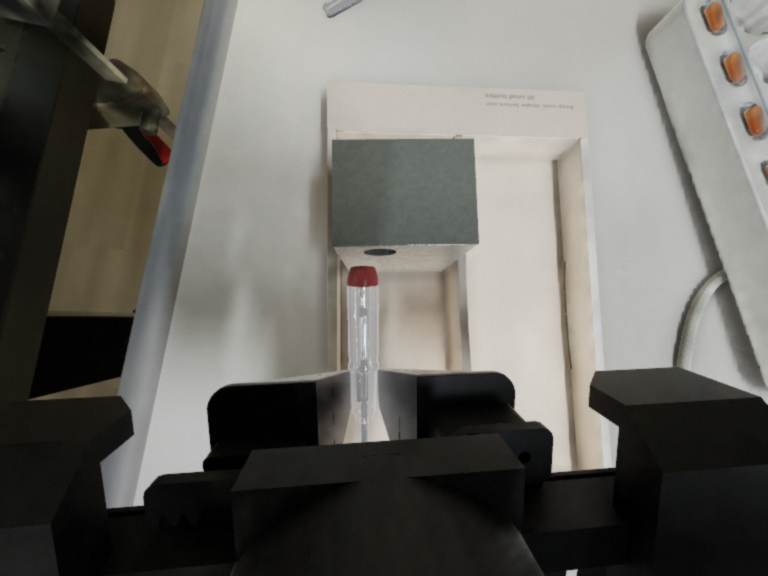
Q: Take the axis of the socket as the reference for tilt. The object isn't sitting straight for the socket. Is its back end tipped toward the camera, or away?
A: Away

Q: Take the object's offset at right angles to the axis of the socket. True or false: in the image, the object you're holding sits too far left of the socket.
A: True

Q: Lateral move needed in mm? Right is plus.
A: 8.6 mm
